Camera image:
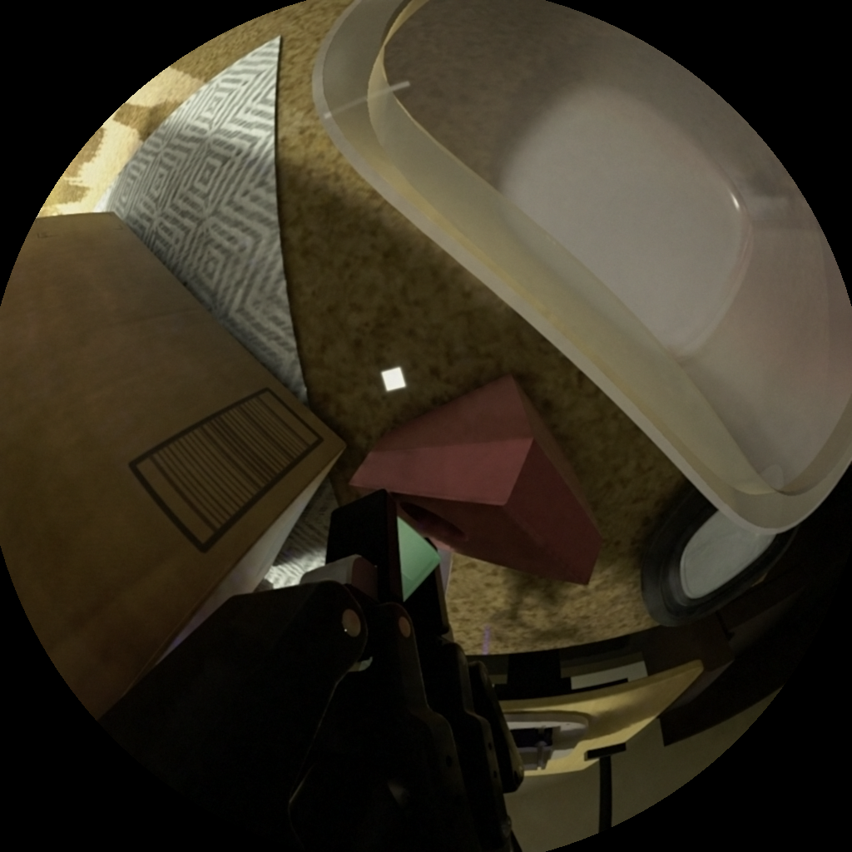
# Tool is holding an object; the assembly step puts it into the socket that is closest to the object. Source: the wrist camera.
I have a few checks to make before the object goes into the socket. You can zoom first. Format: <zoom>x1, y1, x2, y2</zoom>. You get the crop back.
<zoom>380, 460, 530, 610</zoom>
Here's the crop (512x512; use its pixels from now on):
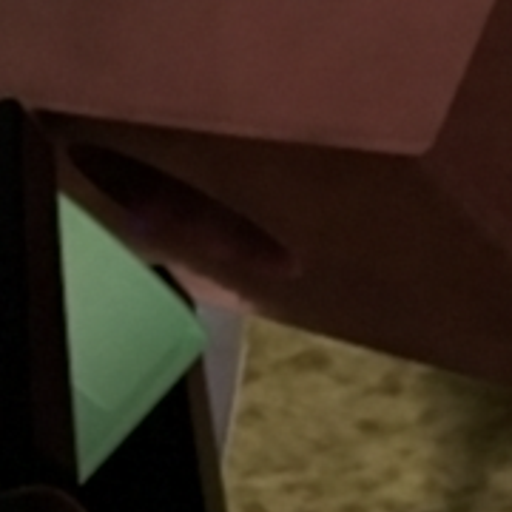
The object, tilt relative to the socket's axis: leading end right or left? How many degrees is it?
right, 12°
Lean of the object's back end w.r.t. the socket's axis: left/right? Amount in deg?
left, 12°
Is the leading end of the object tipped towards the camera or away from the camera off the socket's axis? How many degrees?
towards, 2°
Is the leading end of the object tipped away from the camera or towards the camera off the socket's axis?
towards
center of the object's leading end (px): [117, 257]
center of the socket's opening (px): [181, 214]
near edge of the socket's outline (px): [198, 189]
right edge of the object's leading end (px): [211, 339]
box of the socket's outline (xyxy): [66, 142, 300, 278]
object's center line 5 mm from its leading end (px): [82, 294]
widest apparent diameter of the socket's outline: 266 px
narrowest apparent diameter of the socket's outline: 54 px
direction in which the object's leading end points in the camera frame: [0.66, -0.65, 0.38]
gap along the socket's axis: 7 mm
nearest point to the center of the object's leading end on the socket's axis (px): [146, 274]
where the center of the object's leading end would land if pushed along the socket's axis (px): [152, 197]
